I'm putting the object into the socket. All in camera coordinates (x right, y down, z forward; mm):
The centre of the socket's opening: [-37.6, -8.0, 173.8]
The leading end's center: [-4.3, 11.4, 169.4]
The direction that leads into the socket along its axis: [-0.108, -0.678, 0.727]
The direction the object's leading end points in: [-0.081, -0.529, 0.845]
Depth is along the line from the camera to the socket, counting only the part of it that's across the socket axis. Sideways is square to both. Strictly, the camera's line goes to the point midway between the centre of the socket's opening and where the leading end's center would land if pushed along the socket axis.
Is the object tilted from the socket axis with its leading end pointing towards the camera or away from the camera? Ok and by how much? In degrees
away, 11°

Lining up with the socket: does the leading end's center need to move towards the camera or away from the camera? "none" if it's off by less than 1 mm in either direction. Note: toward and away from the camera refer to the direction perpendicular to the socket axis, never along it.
towards

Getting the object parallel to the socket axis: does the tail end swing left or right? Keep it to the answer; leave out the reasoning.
right

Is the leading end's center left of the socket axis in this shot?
no
